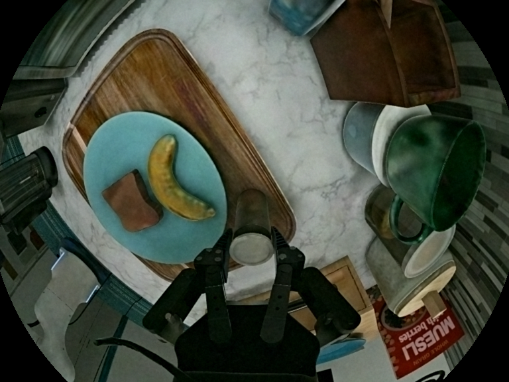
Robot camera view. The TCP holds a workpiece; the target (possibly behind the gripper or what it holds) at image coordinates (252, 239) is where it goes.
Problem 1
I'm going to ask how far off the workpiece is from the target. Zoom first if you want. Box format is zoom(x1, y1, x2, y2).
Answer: zoom(220, 180, 320, 280)
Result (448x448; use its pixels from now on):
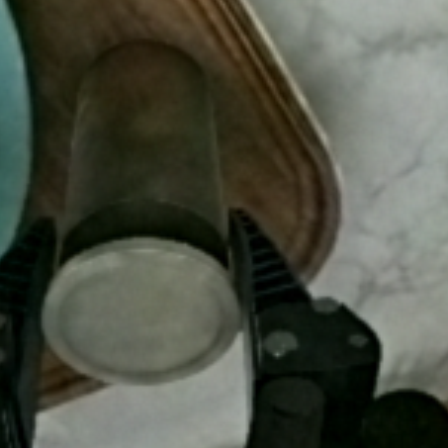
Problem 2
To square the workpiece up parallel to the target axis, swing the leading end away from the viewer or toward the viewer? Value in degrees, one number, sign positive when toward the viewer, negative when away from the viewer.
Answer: -2
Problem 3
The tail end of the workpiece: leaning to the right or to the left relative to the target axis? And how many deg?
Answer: 0 deg
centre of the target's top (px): (144, 266)
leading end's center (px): (141, 308)
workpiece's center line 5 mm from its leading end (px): (141, 325)
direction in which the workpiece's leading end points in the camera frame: [-0.01, -0.47, 0.88]
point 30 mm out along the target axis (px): (144, 364)
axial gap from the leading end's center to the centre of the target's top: 0.013 m
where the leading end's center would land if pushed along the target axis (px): (141, 268)
